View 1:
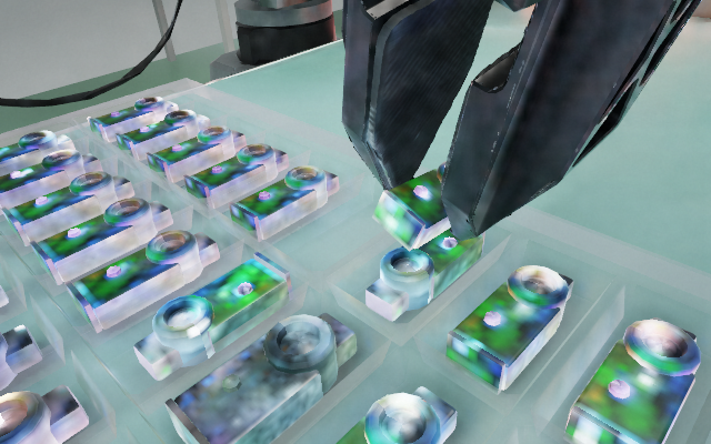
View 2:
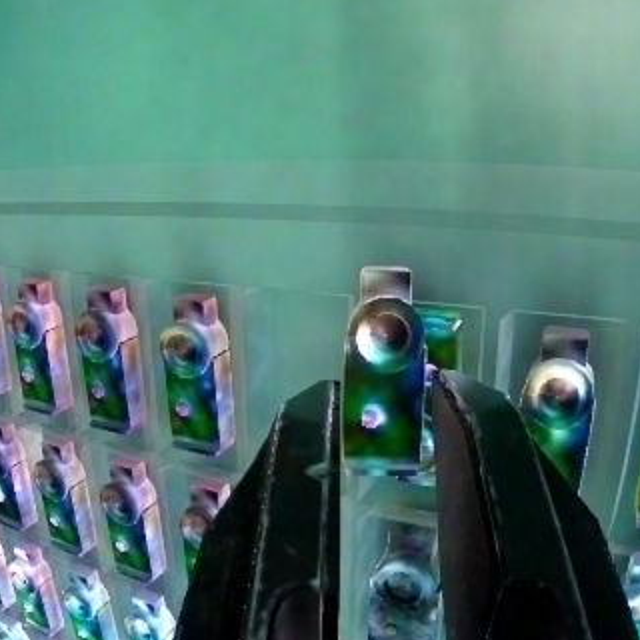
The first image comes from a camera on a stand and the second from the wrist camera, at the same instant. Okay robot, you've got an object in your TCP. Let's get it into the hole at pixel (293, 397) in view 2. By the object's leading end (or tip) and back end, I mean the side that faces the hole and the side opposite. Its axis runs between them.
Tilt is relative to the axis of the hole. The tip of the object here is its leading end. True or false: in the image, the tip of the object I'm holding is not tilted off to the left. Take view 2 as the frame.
False

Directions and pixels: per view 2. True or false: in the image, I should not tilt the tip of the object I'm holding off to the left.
True

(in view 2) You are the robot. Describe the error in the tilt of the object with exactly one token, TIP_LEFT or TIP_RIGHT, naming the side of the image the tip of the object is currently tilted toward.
TIP_LEFT

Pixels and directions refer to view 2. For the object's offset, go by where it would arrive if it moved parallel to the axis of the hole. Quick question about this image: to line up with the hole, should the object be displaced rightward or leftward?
It should be displaced leftward.

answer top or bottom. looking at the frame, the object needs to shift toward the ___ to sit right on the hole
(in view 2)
bottom

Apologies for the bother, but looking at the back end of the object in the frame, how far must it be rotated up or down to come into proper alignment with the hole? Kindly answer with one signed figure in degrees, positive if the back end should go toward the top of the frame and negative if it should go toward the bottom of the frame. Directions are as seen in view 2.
-8°

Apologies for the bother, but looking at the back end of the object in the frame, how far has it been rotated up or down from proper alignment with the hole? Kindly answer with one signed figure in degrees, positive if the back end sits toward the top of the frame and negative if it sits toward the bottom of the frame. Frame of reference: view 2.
+8°

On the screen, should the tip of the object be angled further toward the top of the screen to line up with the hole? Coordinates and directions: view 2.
Yes
